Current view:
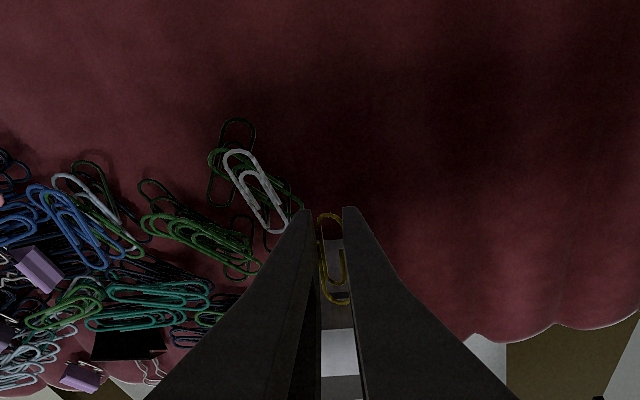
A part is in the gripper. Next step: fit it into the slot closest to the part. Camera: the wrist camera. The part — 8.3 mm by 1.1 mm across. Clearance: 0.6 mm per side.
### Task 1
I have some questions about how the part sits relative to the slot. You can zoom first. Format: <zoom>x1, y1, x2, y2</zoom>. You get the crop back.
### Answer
<zoom>280, 210, 410, 340</zoom>
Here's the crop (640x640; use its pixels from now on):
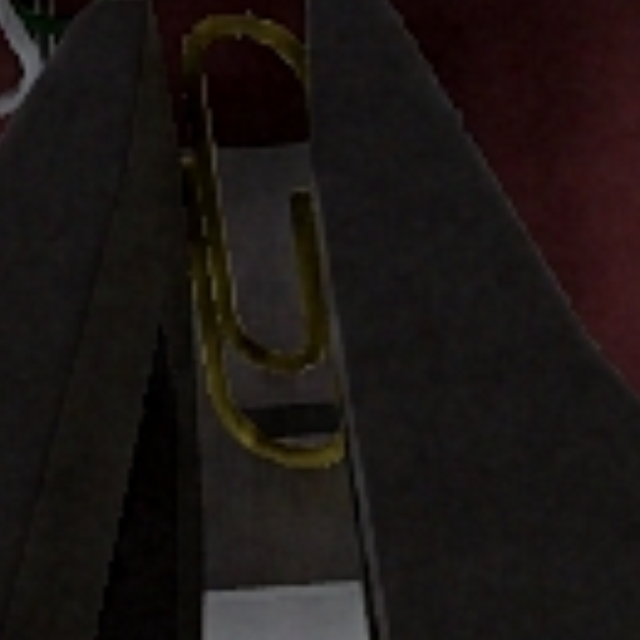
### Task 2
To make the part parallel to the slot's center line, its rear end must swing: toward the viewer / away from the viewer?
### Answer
Toward
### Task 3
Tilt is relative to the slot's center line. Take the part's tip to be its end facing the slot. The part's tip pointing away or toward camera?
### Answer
toward
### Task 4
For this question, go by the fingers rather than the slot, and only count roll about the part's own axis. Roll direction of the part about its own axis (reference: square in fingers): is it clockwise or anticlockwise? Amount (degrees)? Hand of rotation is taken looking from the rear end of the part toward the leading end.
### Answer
22° clockwise
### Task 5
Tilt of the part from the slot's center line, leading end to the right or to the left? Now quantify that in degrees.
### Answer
1° right
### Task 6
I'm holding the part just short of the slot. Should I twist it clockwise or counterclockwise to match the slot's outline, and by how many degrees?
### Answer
Counterclockwise, 23 degrees.
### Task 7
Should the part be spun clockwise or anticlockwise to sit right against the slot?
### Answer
anticlockwise
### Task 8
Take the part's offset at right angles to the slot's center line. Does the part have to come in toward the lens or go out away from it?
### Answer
out
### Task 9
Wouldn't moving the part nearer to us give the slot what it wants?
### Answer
No
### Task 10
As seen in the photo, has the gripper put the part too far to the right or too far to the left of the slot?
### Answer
It has put it too far to the left.
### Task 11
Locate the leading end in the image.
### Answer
(290, 462)
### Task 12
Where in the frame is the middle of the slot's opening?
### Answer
(322, 418)
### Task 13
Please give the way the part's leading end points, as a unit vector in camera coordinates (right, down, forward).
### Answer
[0.11, 0.81, 0.57]
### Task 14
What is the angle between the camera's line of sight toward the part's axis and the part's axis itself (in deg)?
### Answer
42
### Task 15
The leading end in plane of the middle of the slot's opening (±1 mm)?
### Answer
Yes
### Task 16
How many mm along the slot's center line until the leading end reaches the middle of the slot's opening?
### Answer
0.7 mm
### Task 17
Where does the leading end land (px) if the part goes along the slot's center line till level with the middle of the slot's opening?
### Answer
(291, 471)
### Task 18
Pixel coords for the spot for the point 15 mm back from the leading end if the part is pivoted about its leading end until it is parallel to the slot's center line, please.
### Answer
(269, 272)
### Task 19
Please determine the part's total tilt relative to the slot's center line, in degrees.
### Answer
5
